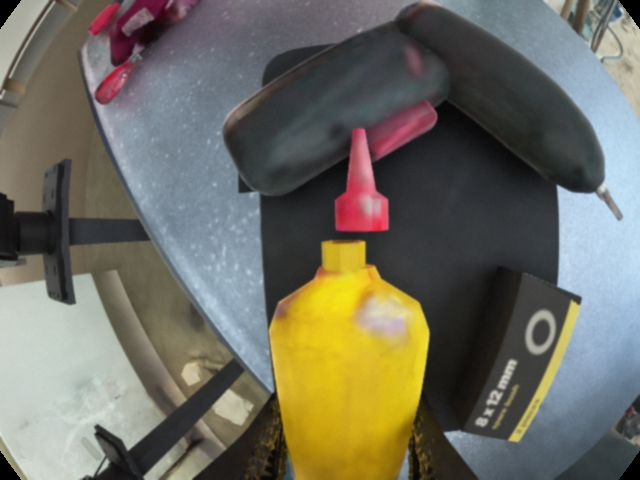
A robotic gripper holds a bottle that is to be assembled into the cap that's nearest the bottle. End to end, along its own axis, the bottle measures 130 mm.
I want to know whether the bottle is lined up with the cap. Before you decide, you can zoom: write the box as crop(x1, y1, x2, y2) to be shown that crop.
crop(220, 160, 420, 360)
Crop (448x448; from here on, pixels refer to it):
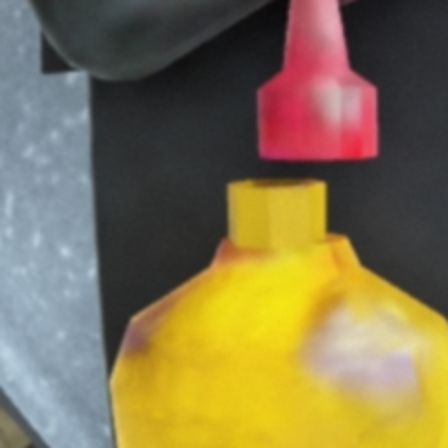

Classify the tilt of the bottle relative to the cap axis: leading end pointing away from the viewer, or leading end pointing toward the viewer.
Away

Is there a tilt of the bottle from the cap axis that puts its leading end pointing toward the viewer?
No

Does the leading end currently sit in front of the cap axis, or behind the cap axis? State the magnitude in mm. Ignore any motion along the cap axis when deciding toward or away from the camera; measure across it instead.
Hard to tell from this view: probably between 16.0 mm in front and 2.0 mm behind. A closer look or another angle would help.

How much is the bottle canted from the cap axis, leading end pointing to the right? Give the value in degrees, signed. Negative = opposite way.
-1

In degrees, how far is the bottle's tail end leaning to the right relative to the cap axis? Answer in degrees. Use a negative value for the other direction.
+1
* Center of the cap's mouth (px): (317, 154)
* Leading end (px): (276, 183)
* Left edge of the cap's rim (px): (267, 153)
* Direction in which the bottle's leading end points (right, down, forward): [-0.03, -1.00, -0.08]
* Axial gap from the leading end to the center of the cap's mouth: 4.0 mm
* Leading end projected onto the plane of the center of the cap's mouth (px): (276, 157)
